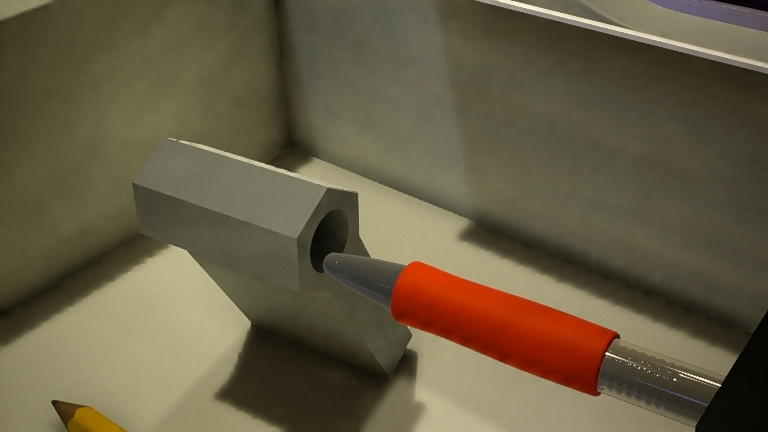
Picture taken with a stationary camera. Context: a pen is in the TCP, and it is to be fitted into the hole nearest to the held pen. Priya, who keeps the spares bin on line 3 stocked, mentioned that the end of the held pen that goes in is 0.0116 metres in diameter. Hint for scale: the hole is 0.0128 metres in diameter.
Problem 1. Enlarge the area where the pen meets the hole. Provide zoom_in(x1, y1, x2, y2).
zoom_in(210, 100, 510, 400)
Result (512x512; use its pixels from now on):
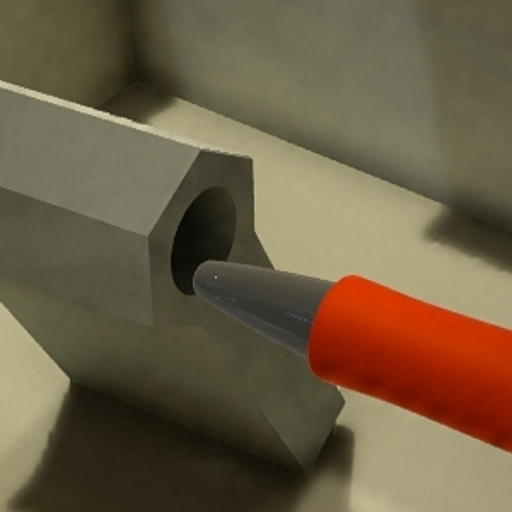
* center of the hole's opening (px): (204, 241)
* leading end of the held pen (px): (201, 276)
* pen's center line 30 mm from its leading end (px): (441, 364)
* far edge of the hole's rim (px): (230, 250)
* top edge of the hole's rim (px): (222, 187)
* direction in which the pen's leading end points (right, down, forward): [-0.84, -0.28, 0.46]
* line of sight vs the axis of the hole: 59°
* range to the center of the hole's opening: 19.0 cm
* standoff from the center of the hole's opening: 2.8 mm

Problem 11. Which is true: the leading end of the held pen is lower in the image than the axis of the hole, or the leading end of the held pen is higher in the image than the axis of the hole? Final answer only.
lower

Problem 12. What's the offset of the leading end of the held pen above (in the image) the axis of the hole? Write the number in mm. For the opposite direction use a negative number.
-3.9

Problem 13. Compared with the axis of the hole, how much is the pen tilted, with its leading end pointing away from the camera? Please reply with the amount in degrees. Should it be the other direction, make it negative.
-1

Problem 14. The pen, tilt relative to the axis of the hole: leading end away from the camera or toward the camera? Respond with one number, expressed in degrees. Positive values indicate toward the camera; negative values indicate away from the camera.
1

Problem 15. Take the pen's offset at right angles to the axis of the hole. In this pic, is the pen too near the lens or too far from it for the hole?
Too near

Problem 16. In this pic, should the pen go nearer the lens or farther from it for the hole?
Farther
